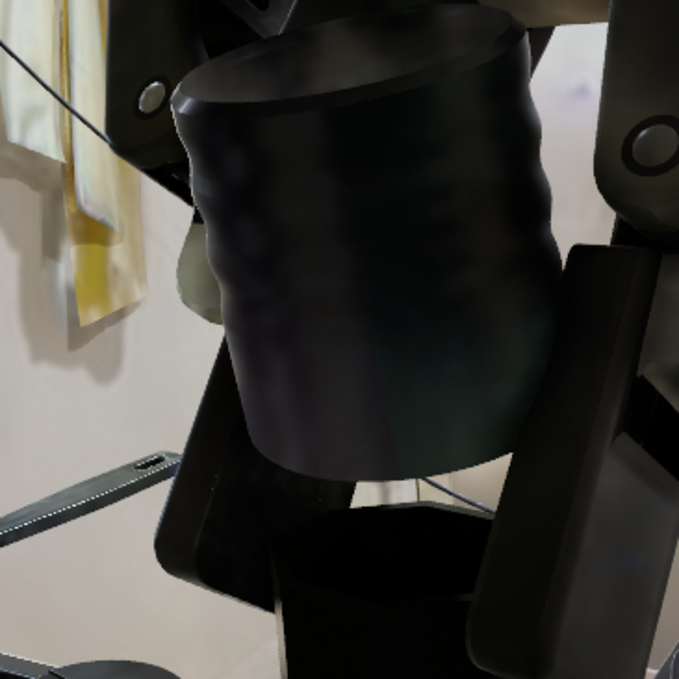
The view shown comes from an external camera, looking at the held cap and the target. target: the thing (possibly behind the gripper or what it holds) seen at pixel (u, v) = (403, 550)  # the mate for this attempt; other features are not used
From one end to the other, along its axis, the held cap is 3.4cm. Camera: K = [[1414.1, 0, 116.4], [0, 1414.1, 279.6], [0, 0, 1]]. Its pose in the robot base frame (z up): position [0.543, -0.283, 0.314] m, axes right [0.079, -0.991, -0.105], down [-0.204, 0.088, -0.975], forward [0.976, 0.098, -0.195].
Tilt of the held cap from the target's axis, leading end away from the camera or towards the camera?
Away
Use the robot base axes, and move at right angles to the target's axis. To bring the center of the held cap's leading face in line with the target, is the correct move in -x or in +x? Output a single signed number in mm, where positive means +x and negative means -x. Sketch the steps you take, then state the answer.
Move right ≈ -1.5 mm, along [-0.10, -1.00, 0.00]
Move away from the camera ≈ -4.4 mm, along [1.00, -0.10, 0.00]
x: -1.5 × -0.1 + -4.4 × 1.0 = -4.2 mm
Answer: -4.2
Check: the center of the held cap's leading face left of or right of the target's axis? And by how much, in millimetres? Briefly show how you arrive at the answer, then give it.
Leading end at (408, 398), target at (403, 550)
Gap along the axis ≈ 13.4 mm
Pushed straight on, it lands at (417, 531)
Its miss has a component of 16.2 px right
Scale that way ≈ 10.73 px/mm
Offset = 16.2 / 10.73 = 1.5 mm
Answer: Right, 1.5 mm
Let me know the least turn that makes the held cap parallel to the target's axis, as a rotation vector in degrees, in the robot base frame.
[7, 9, 0]
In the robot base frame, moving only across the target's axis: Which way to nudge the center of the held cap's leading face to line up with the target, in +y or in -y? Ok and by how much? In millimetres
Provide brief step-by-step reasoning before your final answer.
Move right ≈ -1.5 mm, along [-0.10, -1.00, 0.00]
Move away from the camera ≈ -4.4 mm, along [1.00, -0.10, 0.00]
y: -1.5 × -1.0 + -4.4 × -0.1 = 1.9 mm
Answer: +y, 1.9 mm
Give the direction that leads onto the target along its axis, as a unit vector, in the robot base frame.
[0.00, 0.00, -1.00]
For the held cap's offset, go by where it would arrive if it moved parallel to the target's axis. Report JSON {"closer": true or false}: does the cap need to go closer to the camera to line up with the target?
{"closer": true}
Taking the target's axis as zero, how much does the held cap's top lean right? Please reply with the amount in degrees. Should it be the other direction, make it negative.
-6
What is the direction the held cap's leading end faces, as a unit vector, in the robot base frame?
[0.15, -0.12, -0.98]
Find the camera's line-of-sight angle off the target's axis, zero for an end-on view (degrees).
67°
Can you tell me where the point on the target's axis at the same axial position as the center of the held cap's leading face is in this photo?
(393, 413)
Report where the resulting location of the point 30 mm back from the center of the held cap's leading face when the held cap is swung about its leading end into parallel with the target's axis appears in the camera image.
(387, 80)
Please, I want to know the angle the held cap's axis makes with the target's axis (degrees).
11°
